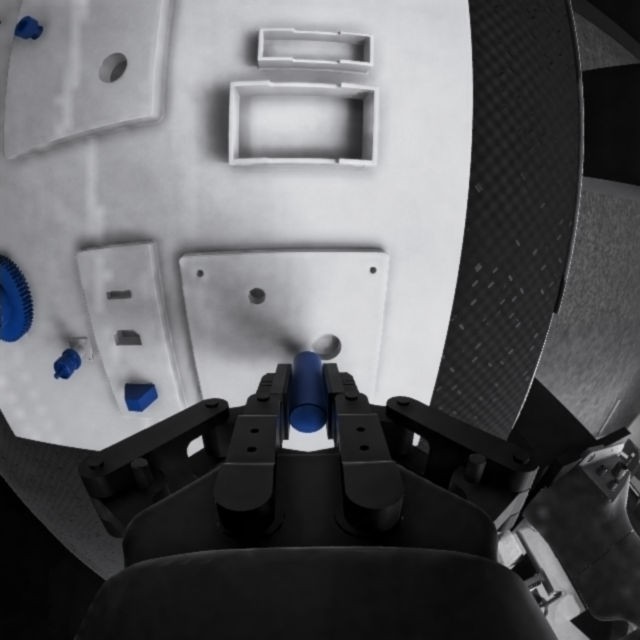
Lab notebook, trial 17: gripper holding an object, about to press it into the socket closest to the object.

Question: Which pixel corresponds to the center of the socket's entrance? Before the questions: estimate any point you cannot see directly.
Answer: (326, 347)
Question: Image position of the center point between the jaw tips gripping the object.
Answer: (307, 387)
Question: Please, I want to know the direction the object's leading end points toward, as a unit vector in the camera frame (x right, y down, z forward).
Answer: [-0.04, -0.35, 0.93]
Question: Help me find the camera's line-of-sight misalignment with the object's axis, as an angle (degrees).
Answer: 28.6
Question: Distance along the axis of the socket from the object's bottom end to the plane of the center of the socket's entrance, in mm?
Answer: 8.9 mm
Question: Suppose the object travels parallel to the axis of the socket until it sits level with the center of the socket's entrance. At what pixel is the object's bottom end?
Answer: (305, 355)
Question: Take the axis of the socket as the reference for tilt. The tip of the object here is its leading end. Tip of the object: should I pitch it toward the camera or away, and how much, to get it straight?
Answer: Toward, 5.0°
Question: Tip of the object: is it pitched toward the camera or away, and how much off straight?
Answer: Away, 5.0°
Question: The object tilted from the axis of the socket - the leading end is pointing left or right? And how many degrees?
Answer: 3.5 degrees right
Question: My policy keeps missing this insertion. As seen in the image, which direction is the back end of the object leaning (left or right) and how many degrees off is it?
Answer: Left, 3.5 degrees
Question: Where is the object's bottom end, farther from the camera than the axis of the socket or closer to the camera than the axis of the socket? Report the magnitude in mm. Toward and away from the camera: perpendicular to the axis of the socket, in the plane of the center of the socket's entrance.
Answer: 2.4 mm farther
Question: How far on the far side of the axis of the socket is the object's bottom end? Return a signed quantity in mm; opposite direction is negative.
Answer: 2.4
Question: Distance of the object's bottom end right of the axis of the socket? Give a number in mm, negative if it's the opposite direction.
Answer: -12.5
